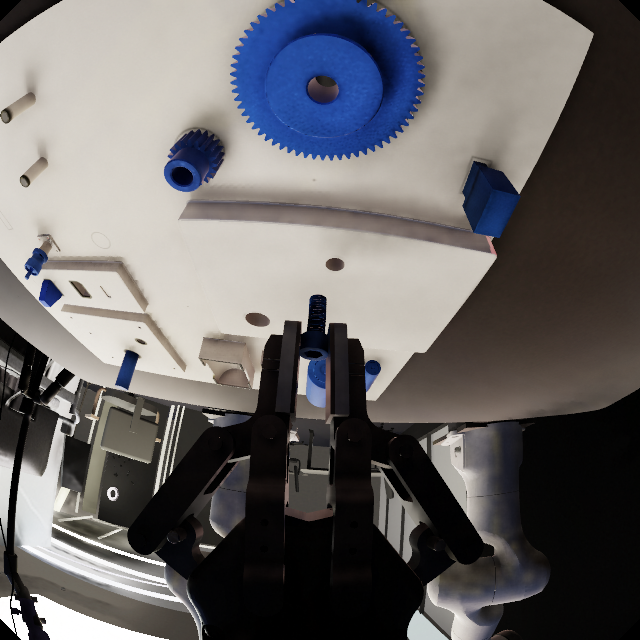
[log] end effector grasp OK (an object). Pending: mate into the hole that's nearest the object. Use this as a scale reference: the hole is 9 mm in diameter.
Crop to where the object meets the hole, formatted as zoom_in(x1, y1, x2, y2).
zoom_in(250, 220, 400, 370)
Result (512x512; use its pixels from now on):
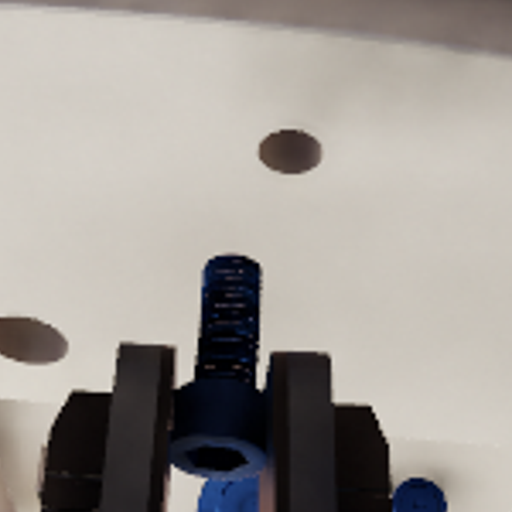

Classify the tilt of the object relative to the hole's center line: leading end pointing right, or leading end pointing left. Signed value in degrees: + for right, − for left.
-1

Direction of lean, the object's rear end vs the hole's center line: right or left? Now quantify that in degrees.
Right, 1 degree

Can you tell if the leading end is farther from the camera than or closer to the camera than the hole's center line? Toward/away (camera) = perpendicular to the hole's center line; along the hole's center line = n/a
Farther

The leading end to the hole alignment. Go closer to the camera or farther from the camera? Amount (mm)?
Closer, 4.2 mm
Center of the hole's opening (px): [290, 152]
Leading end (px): [232, 268]
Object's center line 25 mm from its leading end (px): [219, 436]
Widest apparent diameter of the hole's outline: 64 px
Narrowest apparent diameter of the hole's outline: 43 px
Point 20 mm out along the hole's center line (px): [283, 267]
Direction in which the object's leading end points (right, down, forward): [0.06, -0.84, 0.53]
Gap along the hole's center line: 17.7 mm
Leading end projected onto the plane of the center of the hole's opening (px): [242, 169]
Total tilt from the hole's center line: 1 degree
